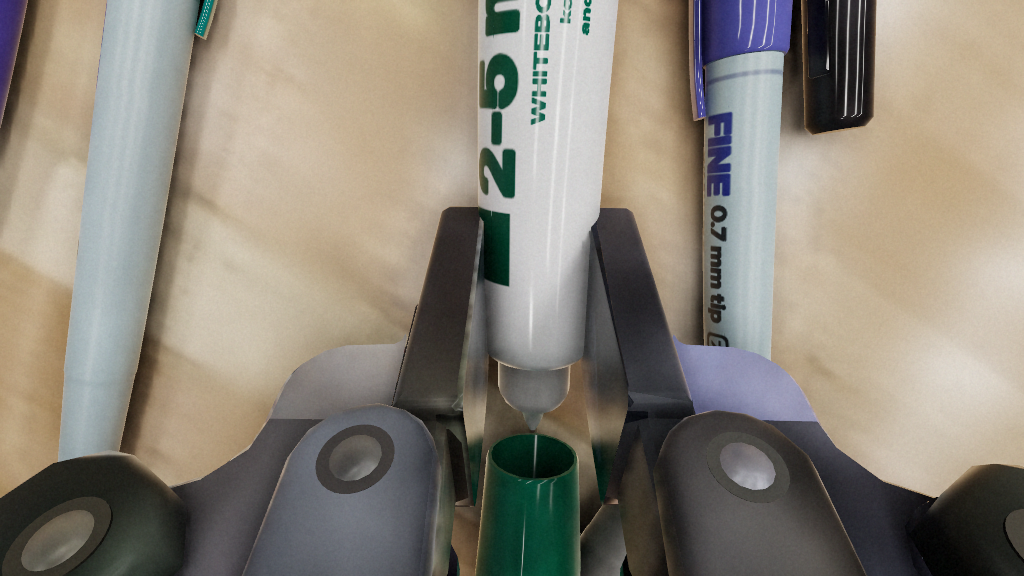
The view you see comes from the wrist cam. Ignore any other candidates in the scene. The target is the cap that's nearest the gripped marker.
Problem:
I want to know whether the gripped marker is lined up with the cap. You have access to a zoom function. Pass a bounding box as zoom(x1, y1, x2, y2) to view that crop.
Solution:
zoom(370, 190, 700, 520)
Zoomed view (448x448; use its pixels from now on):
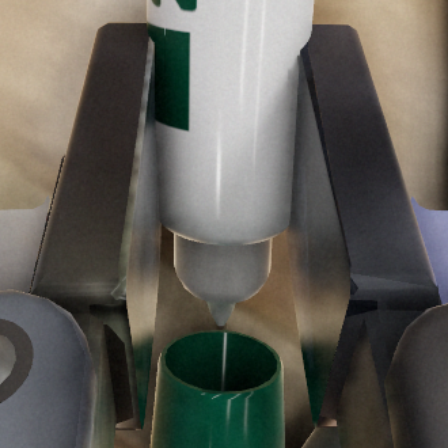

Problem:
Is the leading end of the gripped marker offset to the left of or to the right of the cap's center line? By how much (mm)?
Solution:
0 mm

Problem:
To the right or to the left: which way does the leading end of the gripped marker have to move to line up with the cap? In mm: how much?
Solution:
0 mm

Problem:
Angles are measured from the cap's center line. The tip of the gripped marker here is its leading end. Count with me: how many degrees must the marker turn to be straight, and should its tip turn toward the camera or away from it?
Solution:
8 degrees, toward the camera.

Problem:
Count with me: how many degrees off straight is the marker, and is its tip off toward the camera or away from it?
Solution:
8 degrees, away from the camera.

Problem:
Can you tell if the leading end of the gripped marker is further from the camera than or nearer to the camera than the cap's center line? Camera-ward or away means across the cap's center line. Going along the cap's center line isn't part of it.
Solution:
Further

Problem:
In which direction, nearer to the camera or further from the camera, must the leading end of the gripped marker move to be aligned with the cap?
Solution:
Nearer

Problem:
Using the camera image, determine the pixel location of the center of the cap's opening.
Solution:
(221, 359)

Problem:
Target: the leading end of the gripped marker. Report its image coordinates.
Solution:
(220, 323)

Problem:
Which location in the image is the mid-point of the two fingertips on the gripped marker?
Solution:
(224, 97)

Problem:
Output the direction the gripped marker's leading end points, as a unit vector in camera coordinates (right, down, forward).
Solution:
[-0.03, 0.94, 0.33]

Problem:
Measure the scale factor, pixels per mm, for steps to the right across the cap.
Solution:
8.0

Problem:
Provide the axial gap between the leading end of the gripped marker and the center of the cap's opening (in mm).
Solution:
4 mm

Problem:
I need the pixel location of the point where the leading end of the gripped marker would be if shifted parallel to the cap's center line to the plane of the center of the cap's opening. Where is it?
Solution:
(219, 350)
